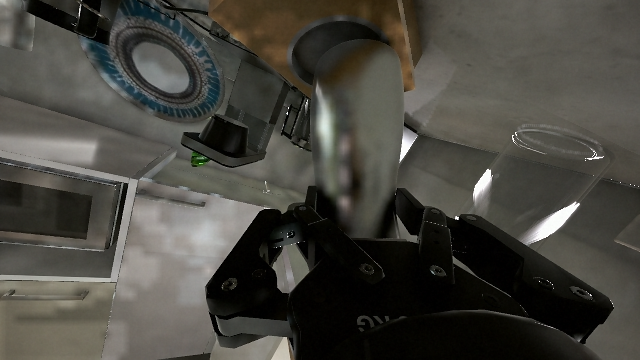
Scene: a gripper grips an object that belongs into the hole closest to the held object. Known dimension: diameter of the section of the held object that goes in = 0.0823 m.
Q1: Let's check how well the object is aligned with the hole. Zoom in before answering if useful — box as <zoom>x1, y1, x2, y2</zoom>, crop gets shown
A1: <zoom>240, 0, 590, 350</zoom>
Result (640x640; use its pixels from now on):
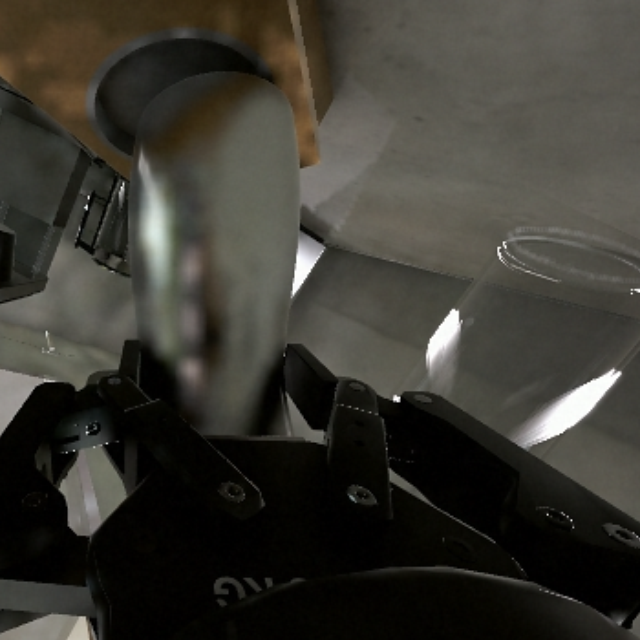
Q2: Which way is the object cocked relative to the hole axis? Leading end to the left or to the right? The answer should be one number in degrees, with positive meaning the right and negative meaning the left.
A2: 1
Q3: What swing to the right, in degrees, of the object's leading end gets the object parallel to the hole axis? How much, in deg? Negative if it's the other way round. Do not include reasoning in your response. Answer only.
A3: -1
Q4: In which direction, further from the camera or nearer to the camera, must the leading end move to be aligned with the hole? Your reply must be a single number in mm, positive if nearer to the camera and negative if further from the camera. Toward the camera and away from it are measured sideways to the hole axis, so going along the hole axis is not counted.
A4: 6
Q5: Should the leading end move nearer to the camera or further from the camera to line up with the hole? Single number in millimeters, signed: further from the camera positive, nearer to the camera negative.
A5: -6
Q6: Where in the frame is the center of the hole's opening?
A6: [178, 117]
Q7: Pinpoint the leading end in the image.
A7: [212, 130]
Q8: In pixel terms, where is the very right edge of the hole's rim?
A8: [264, 109]
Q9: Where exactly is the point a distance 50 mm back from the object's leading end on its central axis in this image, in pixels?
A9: [210, 220]
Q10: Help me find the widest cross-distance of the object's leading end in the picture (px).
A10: 152 px
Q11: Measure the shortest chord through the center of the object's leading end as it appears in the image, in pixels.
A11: 100 px
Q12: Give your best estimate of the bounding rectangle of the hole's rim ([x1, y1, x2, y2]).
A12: [94, 38, 265, 165]
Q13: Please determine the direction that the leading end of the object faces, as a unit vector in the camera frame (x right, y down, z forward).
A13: [0.04, -0.99, 0.09]
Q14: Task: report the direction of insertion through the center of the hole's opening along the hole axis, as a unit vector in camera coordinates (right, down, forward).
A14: [0.02, -0.99, 0.11]
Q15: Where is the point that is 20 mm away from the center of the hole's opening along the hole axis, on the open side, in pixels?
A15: [177, 152]
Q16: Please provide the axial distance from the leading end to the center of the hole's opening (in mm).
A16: 4 mm
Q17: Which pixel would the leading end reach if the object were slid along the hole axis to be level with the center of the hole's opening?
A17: [212, 122]
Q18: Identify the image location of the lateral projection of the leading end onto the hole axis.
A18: [177, 124]
